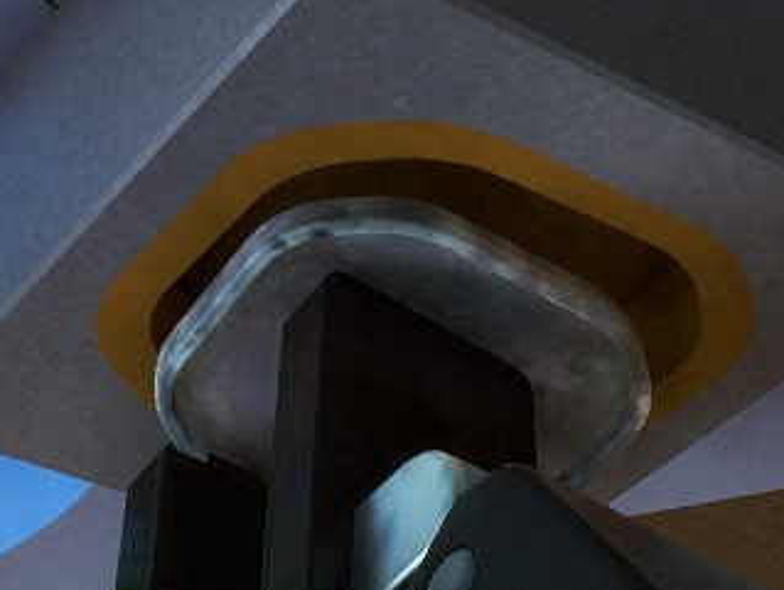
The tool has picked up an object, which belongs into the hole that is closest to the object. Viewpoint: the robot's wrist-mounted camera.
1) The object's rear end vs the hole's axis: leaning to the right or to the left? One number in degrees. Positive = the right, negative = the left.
1
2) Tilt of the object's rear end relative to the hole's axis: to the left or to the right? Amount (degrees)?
Right, 1°
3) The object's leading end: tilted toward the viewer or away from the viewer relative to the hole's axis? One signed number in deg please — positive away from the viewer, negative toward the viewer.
12
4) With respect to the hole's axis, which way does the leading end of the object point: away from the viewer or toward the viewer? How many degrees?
Away, 12°
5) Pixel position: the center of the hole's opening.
(430, 331)
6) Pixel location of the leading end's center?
(404, 375)
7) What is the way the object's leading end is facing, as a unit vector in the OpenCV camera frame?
[-0.08, -0.68, 0.73]
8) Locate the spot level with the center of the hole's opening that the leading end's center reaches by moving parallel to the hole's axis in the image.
(401, 333)
